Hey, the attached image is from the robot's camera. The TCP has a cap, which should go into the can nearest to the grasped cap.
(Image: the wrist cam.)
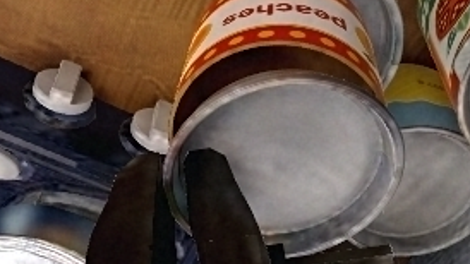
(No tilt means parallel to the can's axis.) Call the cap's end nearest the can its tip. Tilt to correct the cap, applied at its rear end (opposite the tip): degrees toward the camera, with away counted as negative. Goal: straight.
5°

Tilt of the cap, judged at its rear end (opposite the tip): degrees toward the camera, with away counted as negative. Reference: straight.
-5°

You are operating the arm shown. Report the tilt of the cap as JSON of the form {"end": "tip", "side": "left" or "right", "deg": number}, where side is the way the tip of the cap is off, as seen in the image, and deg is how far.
{"end": "tip", "side": "left", "deg": 9}

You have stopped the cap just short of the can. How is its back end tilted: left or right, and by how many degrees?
Right, 9°
